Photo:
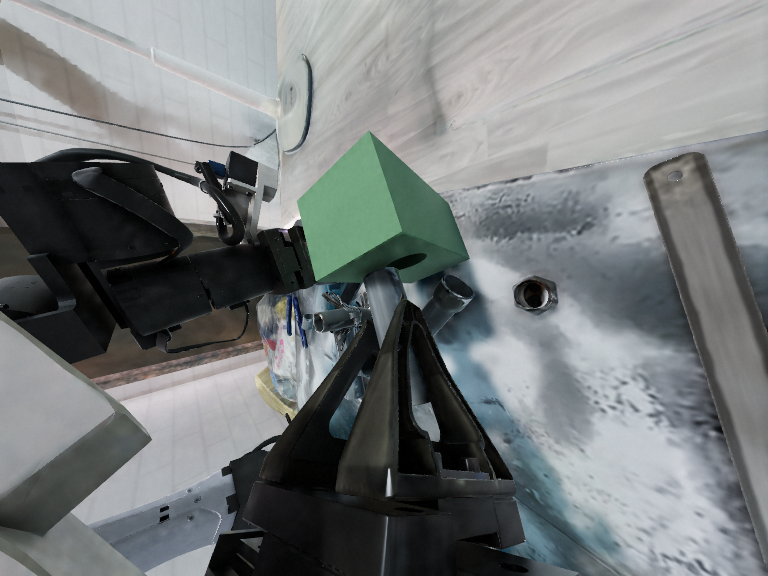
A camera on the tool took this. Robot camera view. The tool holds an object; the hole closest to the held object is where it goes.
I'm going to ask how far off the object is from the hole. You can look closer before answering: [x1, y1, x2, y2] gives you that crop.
[250, 230, 480, 460]
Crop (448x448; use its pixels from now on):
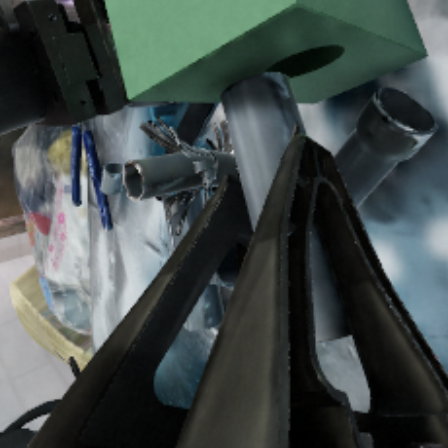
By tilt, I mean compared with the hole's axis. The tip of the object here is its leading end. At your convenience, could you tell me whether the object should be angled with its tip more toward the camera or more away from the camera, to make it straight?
Toward
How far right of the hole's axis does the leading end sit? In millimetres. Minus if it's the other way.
-17
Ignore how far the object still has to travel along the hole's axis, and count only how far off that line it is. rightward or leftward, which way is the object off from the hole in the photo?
leftward
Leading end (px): (254, 86)
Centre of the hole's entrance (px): (303, 63)
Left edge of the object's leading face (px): (220, 97)
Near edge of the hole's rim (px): (302, 51)
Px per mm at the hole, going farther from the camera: 0.9
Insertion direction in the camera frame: [-0.28, -0.94, 0.19]
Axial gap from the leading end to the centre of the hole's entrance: 3 mm
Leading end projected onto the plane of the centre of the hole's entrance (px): (252, 78)
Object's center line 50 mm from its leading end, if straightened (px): (303, 249)
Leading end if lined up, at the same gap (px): (306, 71)
